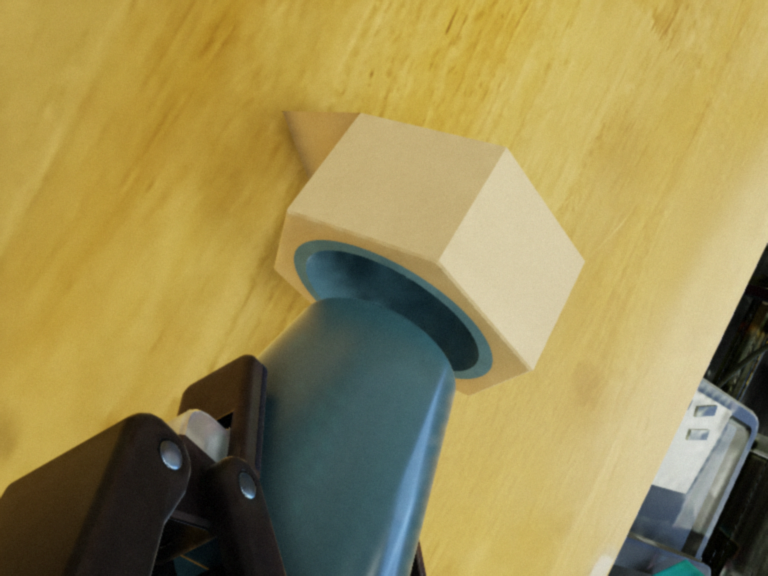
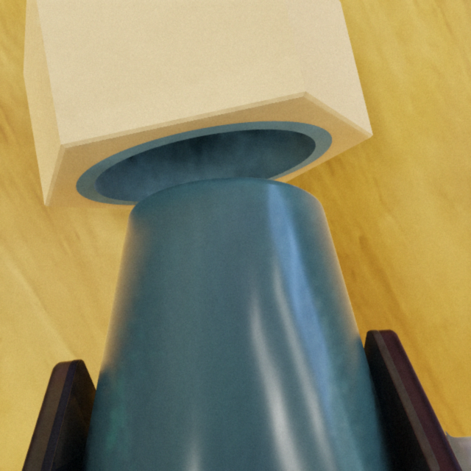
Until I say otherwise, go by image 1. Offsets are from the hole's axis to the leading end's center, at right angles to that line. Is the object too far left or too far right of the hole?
right

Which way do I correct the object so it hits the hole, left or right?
left

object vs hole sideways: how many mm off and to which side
4 mm, right

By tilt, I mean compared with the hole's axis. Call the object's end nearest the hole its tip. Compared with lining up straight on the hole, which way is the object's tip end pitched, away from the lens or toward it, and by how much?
Away from the lens, 15°

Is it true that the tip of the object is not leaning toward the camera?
Yes
